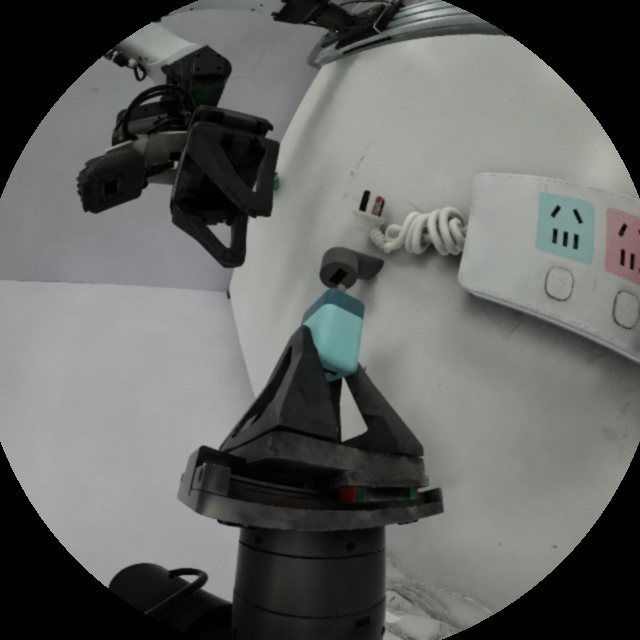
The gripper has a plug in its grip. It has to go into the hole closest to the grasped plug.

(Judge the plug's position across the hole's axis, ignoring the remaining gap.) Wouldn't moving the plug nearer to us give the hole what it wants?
No
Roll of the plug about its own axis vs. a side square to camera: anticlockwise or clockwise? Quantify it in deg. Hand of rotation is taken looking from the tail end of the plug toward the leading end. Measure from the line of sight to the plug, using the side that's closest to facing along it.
24° clockwise
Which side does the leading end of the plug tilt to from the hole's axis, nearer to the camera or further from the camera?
nearer
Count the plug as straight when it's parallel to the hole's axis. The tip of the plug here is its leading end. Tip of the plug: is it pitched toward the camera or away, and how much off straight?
Toward, 6°
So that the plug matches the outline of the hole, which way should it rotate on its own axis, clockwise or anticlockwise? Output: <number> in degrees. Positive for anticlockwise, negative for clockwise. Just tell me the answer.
-2
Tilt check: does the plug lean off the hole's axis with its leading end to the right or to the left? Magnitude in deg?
5° right
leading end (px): (337, 289)
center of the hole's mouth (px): (338, 276)
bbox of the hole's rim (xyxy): [328, 268, 348, 285]
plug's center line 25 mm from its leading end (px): (330, 320)
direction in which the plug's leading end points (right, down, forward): [0.20, -0.83, 0.52]
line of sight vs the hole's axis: 41°
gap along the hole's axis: 25 mm
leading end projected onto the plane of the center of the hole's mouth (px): (339, 267)
